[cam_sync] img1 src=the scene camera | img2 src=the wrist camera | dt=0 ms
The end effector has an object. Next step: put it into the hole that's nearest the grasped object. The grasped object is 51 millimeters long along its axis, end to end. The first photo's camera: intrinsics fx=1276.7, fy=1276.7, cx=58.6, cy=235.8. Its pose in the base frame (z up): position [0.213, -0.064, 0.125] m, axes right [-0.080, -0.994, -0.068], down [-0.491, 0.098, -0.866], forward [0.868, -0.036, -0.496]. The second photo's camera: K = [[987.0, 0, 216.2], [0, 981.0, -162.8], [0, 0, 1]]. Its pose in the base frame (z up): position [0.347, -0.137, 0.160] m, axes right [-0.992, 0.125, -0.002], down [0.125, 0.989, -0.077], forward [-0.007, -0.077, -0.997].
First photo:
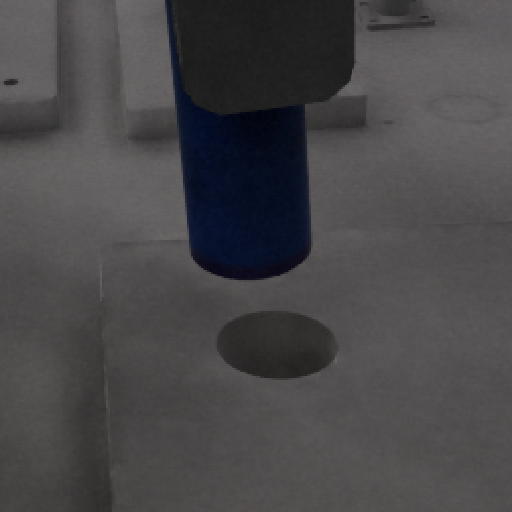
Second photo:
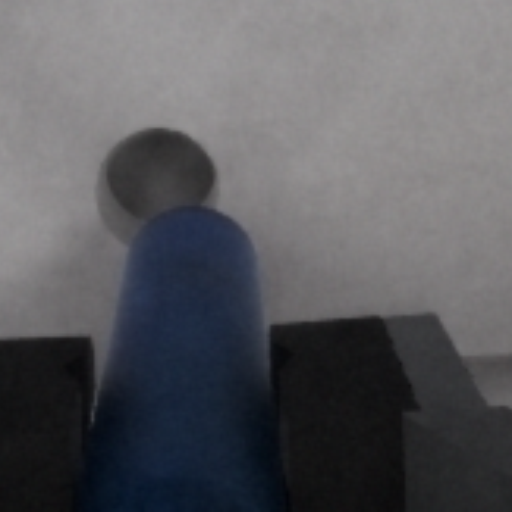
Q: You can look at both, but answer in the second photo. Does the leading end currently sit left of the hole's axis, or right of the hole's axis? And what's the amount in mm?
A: right, 5.8 mm

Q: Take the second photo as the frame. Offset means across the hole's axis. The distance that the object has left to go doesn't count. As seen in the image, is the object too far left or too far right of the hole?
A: Too far right

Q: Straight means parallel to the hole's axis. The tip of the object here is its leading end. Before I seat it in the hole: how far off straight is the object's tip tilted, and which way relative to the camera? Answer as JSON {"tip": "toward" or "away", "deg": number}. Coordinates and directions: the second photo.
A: {"tip": "toward", "deg": 4}

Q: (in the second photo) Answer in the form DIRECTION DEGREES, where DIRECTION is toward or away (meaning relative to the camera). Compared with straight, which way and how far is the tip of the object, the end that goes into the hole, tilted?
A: toward 4

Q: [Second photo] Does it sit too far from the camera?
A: Yes.

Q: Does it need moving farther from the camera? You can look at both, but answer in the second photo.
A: No.
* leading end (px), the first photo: [250, 249]
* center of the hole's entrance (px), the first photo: [276, 343]
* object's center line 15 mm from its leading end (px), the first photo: [243, 148]
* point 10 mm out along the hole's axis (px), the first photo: [277, 283]
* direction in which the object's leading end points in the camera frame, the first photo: [0.14, 0.86, 0.50]
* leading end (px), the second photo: [191, 270]
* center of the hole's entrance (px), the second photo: [157, 190]
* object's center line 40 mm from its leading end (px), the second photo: [183, 490]
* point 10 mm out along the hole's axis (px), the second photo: [152, 212]
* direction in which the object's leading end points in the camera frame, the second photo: [-0.01, 0.01, 1.00]
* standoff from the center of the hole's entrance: 18.8 mm
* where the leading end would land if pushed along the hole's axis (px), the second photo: [195, 221]
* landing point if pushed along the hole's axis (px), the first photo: [249, 365]
